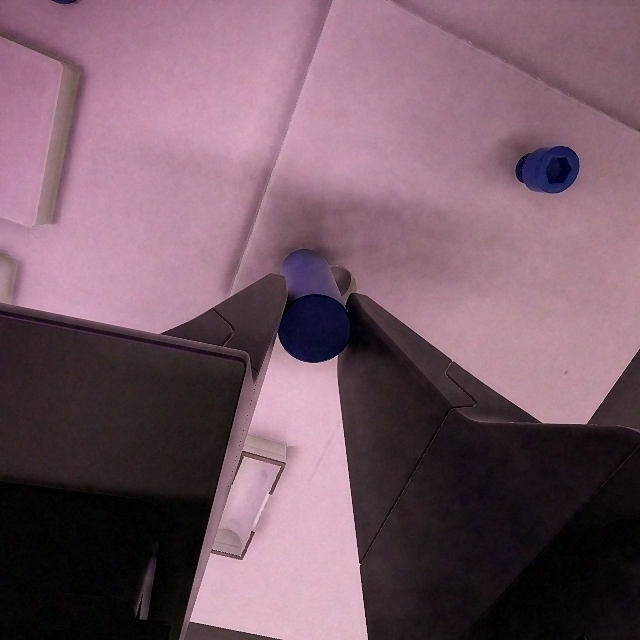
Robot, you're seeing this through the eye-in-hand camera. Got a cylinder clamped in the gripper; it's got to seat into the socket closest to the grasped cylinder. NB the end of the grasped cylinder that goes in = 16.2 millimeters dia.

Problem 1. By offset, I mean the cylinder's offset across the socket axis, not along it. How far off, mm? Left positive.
7.3 mm
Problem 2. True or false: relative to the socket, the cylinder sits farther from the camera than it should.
False
